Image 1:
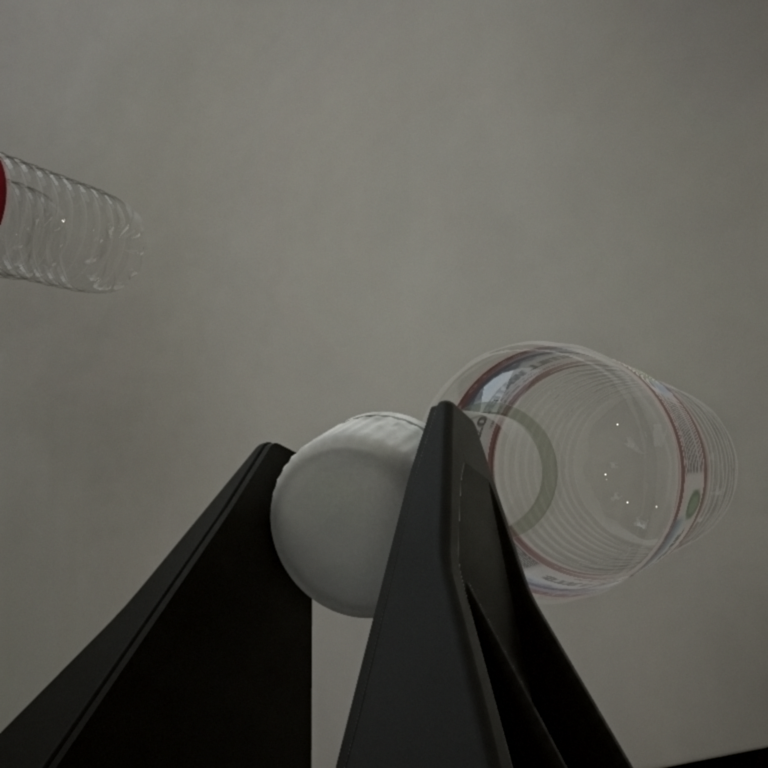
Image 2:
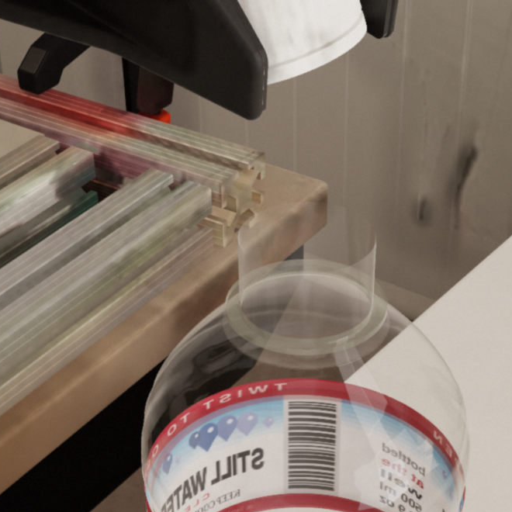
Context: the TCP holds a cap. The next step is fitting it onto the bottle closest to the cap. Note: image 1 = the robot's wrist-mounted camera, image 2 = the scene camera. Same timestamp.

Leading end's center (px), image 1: [386, 499]
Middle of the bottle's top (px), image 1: [487, 471]
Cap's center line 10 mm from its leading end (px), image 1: [365, 518]
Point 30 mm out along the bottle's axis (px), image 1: [423, 473]
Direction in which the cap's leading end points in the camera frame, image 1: [0.32, -0.16, 0.93]
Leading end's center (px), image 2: [282, 52]
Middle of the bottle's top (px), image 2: [306, 300]
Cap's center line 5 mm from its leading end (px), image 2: [273, 23]
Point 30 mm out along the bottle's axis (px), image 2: [307, 153]
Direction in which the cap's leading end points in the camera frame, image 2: [0.31, 0.82, 0.47]
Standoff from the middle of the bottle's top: 4.73 cm
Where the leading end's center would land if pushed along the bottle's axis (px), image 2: [284, 294]
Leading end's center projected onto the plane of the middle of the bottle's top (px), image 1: [497, 489]

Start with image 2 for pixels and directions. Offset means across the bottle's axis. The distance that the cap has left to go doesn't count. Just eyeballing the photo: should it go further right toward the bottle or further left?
It should go further right.

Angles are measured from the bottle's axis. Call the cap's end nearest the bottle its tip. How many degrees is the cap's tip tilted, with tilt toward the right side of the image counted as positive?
17°

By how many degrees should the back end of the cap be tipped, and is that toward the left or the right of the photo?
17°, toward the right.

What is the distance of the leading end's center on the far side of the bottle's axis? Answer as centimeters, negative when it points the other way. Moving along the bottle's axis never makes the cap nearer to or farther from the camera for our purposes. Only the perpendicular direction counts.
0.21

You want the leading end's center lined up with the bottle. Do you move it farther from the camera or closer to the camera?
Closer

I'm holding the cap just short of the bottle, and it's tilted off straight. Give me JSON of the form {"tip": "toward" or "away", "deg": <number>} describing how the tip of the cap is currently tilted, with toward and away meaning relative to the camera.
{"tip": "toward", "deg": 6}
